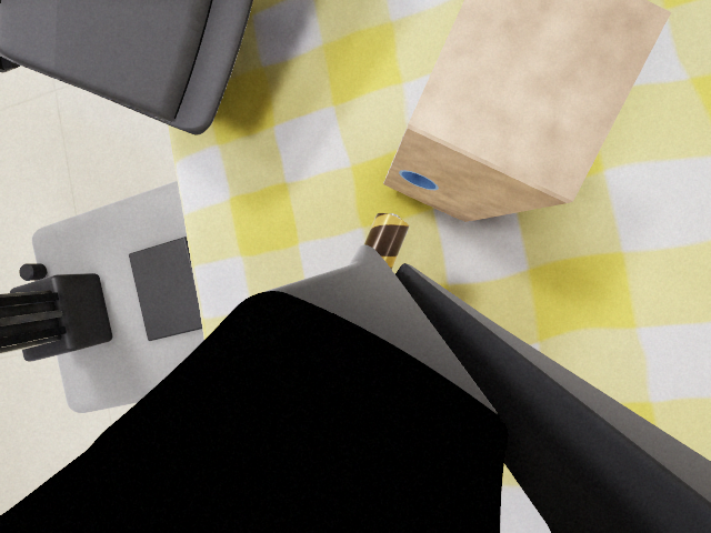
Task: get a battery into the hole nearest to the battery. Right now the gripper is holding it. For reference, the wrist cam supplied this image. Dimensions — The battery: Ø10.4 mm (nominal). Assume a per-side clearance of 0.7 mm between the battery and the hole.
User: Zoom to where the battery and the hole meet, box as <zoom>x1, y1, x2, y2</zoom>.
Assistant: <zoom>310, 100, 490, 280</zoom>
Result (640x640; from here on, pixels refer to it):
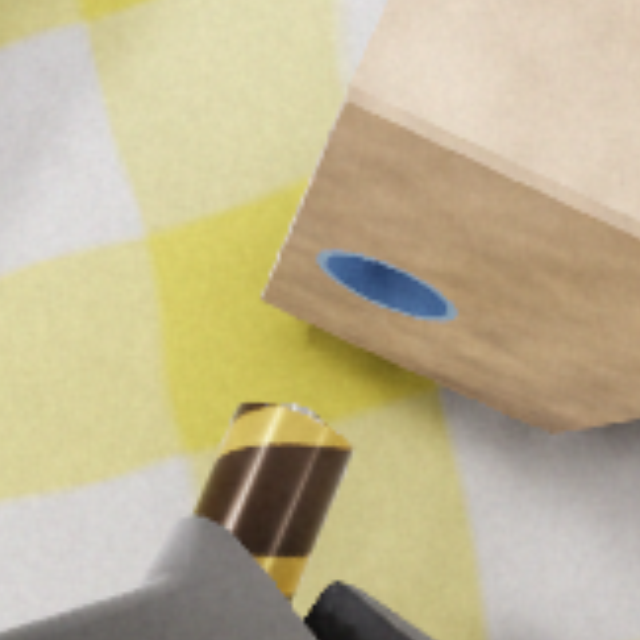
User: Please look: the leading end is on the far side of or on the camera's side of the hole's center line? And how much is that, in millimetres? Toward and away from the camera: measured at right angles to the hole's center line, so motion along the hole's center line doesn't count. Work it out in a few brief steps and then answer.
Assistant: Leading end at (301, 413), hole at (386, 287)
Gap along the axis ≈ 14.3 mm
Pushed straight in, it lands at (376, 252)
Its miss has a component of 27.4 px towards the camera
Scale that way ≈ 3.41 px/mm
Offset = 27.4 / 3.41 = 8.0 mm
So: 8.0 mm to the camera's side
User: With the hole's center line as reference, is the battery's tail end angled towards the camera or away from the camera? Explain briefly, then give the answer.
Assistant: If it were straight, the battery would be seen about 83° from end-on
It's seen about 73° from end-on
Its tail end leans 83 - 73 = 10° towards the camera, so its leading end points away from the camera
So: towards
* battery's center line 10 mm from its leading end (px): (256, 523)
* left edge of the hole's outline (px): (325, 260)
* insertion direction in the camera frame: [0.42, -0.91, -0.09]
